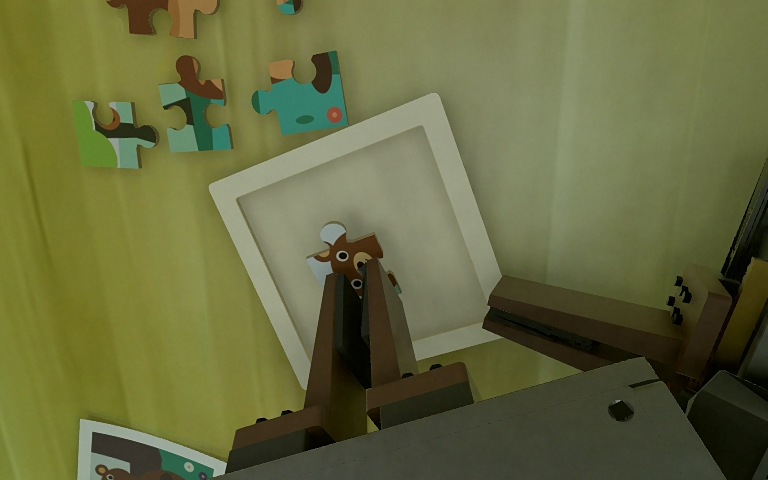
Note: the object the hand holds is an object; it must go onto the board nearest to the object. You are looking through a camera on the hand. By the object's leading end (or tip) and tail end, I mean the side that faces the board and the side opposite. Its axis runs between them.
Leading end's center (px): [355, 273]
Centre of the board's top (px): [363, 256]
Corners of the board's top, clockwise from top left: [237, 197], [423, 123], [492, 317], [314, 366]
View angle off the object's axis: 32°
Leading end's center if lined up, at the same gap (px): [354, 271]
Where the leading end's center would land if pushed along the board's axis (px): [364, 258]
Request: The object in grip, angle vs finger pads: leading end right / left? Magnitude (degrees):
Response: Hard to tell from this view: somewhere between 16° left and 24° right. I'd look again from closer, or from another side.
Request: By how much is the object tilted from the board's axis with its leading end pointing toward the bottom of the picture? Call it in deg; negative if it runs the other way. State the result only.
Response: -12
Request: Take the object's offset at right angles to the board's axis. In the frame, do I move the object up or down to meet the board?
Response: up
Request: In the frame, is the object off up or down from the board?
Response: down
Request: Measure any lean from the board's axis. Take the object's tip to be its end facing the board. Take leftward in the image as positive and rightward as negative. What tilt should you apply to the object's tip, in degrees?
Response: -9°
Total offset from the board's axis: 0.9 mm
